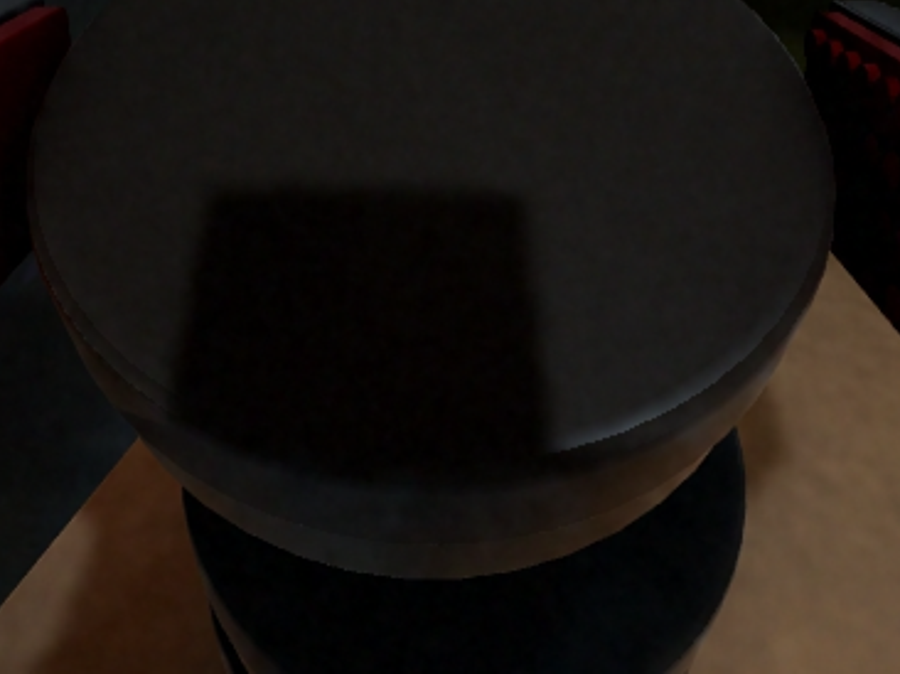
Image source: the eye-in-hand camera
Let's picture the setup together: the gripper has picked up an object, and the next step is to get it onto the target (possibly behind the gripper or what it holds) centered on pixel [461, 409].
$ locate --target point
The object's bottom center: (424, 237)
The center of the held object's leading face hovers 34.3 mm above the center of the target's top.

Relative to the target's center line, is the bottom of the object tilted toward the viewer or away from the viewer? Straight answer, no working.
away
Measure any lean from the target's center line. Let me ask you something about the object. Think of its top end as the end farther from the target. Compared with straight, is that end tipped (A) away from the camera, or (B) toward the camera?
B
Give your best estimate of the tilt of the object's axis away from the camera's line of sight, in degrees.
37°
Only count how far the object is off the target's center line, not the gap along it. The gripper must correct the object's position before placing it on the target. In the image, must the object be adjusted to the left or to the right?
To the right
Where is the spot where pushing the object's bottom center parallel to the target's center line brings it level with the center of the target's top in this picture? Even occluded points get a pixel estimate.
(418, 406)
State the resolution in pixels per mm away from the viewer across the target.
6.2
